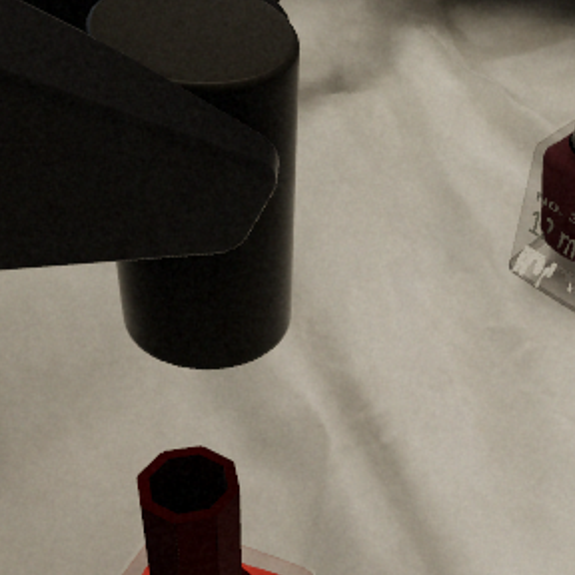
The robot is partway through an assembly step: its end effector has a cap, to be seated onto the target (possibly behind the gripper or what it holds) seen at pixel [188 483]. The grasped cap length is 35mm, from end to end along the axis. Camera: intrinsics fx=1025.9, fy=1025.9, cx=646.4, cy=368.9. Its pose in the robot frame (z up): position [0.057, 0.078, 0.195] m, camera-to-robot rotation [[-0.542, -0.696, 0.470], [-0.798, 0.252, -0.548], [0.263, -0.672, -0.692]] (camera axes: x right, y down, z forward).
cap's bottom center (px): (209, 314)
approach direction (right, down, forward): [-0.26, 0.67, 0.69]
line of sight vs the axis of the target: 37 deg
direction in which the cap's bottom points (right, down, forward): [-0.26, 0.67, 0.70]
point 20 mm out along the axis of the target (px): (180, 381)
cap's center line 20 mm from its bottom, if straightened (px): (202, 165)
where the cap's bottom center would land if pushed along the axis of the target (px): (217, 493)

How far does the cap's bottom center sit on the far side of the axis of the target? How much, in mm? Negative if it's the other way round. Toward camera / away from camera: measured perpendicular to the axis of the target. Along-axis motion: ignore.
-2.0

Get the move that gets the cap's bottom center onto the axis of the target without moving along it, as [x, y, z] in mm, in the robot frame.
[2.9, 2.7, 0.0]

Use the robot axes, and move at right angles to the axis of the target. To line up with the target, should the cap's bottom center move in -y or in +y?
+y

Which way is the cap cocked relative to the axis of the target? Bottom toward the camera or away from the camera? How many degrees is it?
0 deg

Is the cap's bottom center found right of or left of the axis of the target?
right

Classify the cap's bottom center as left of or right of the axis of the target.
right
